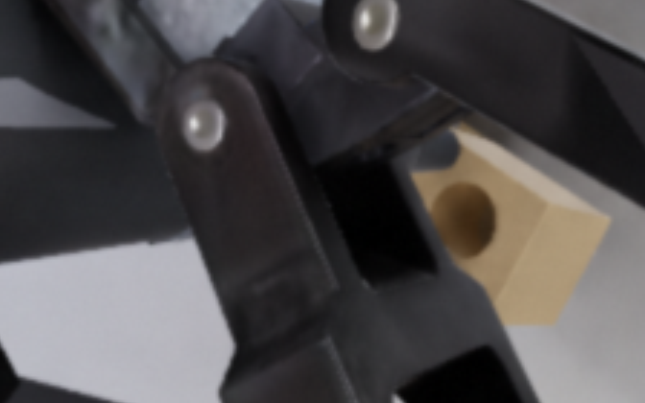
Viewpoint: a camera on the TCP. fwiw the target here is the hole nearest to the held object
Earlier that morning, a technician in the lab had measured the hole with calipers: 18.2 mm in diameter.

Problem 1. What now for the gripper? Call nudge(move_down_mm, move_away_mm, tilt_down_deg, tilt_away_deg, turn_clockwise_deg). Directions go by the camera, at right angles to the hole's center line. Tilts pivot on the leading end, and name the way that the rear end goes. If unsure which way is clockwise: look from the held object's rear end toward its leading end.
nudge(14.9, -1.5, -4, 3, 0)

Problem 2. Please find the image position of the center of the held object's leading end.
(440, 148)

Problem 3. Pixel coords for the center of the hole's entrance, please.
(462, 220)

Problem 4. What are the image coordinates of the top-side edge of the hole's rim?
(470, 182)

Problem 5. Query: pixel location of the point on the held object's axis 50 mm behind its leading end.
(328, 133)

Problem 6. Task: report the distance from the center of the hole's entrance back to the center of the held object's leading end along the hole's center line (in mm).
15.7 mm

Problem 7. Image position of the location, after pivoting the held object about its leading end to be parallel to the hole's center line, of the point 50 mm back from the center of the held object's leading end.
(322, 112)

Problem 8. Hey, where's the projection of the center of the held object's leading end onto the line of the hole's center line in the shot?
(431, 214)

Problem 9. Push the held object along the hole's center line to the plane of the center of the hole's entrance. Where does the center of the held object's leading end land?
(470, 158)
